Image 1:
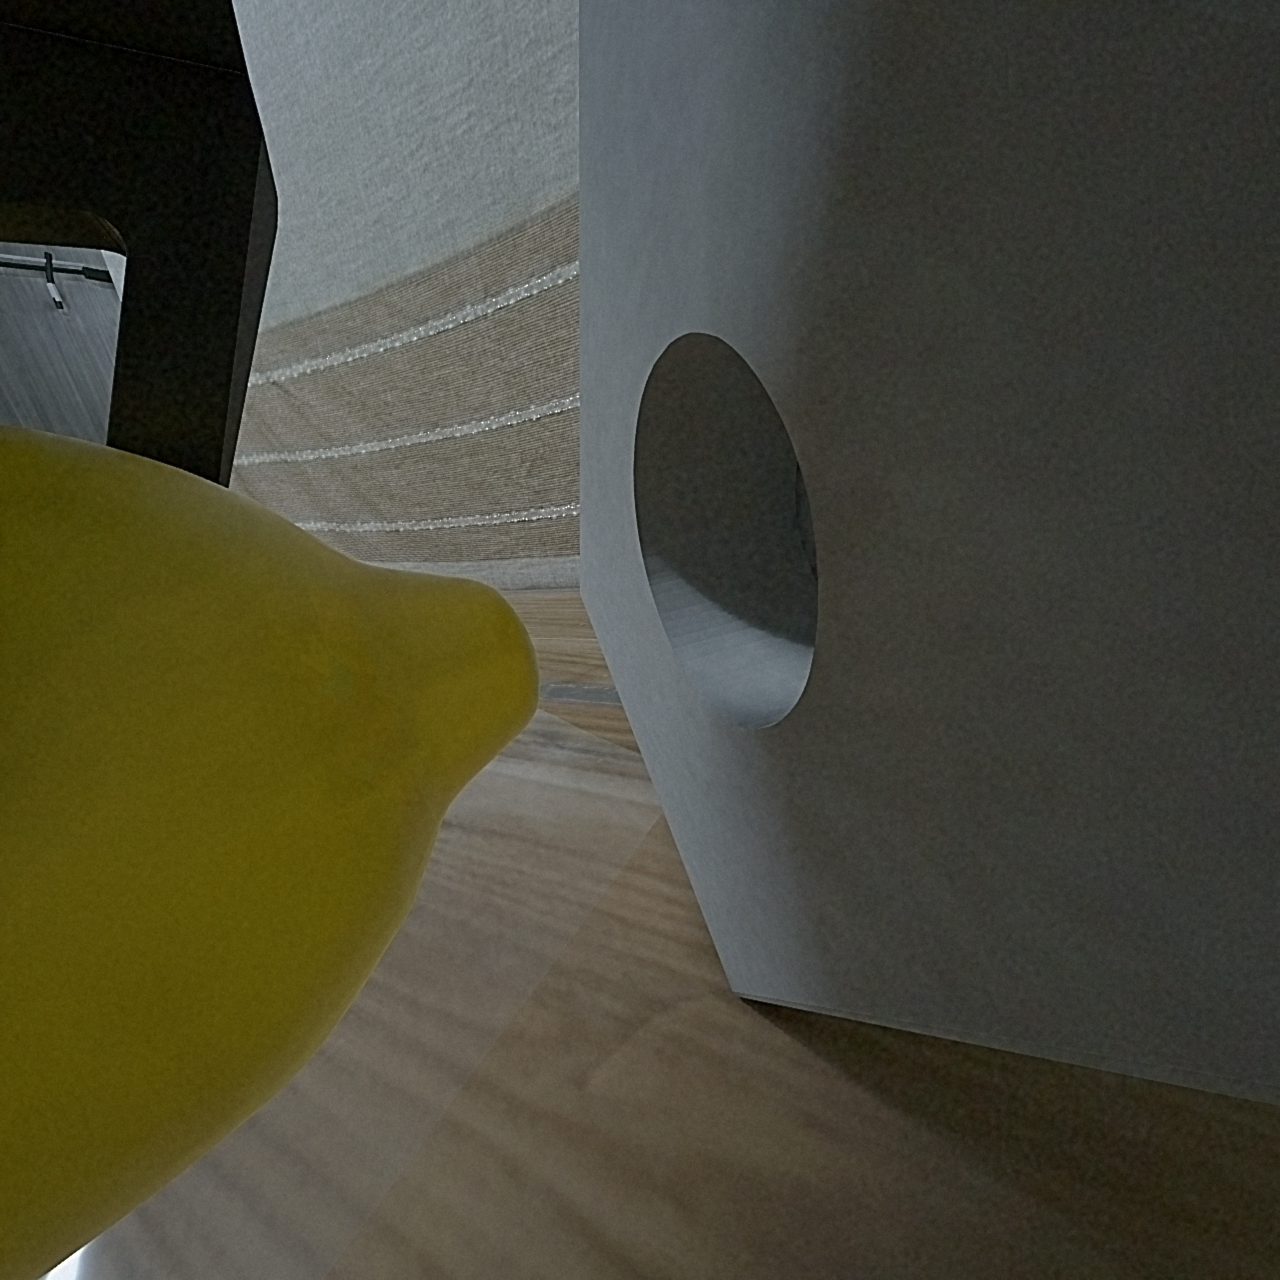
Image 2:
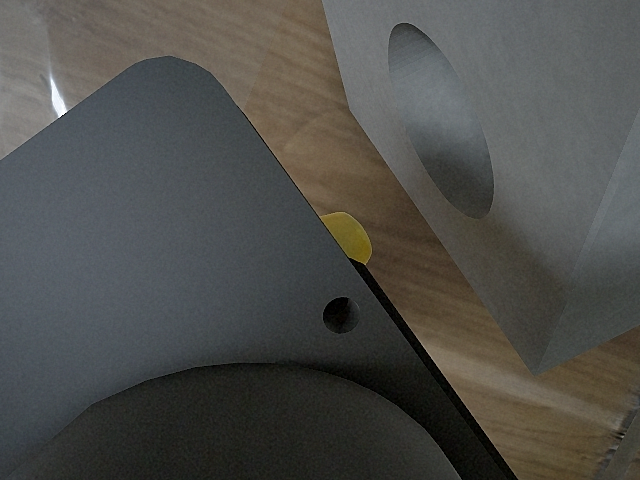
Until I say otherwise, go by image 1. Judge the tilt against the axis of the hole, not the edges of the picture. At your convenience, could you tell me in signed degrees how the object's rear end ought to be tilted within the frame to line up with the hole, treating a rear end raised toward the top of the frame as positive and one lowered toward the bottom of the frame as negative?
+4°

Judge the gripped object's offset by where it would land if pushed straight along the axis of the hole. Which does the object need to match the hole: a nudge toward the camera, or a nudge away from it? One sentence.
It needs a nudge away from the camera.

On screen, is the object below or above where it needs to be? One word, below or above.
below

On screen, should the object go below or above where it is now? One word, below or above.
above

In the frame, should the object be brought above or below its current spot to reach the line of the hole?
Above

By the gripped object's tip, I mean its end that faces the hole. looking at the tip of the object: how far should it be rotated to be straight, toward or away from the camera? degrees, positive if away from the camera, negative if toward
-10°

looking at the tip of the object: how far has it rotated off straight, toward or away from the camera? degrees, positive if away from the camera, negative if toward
+10°
